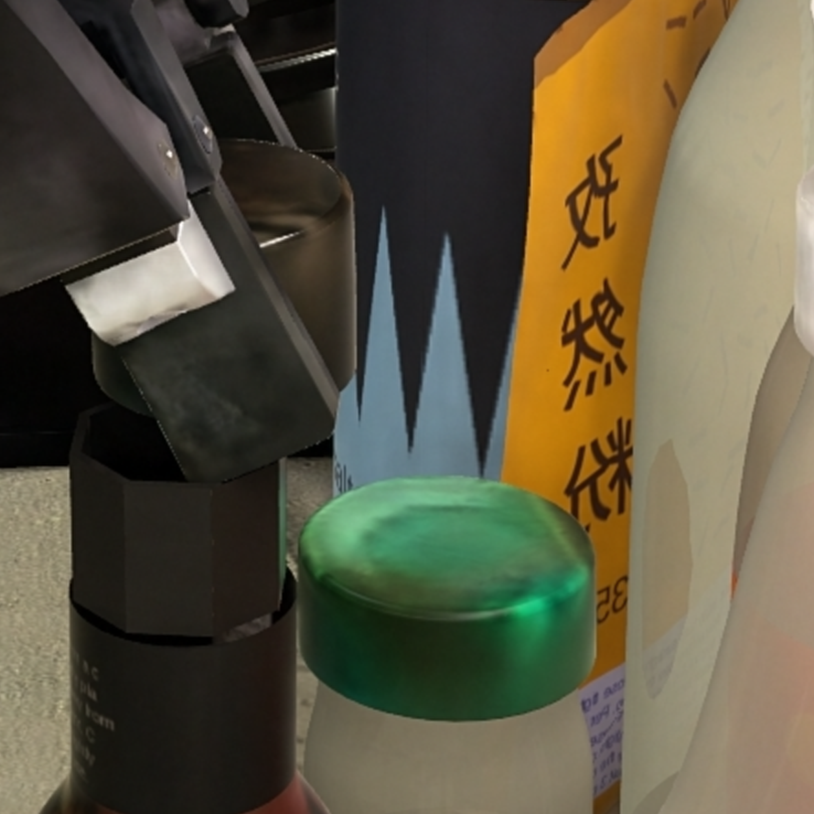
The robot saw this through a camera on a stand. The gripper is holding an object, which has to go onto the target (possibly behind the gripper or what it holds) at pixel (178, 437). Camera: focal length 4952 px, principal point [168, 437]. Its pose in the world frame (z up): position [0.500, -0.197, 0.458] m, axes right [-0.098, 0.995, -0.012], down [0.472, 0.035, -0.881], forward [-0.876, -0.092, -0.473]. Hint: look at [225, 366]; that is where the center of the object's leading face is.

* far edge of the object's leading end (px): [223, 307]
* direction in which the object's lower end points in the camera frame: [0.03, 0.88, 0.47]
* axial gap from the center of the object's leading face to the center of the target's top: 0.45 cm
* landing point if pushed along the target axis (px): [225, 397]
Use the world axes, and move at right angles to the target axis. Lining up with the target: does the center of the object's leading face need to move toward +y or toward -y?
-y
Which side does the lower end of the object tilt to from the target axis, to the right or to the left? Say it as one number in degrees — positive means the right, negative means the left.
+1
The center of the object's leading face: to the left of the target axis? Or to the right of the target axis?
right
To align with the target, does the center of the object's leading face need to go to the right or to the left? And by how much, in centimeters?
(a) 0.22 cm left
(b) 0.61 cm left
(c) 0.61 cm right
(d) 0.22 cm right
b
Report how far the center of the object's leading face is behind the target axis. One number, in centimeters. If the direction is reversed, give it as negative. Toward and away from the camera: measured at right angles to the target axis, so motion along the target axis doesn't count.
+1.08
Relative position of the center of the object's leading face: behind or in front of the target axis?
behind
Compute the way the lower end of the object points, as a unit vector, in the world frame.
[0.00, 0.02, -1.00]
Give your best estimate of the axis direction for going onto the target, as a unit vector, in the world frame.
[0.00, 0.00, -1.00]
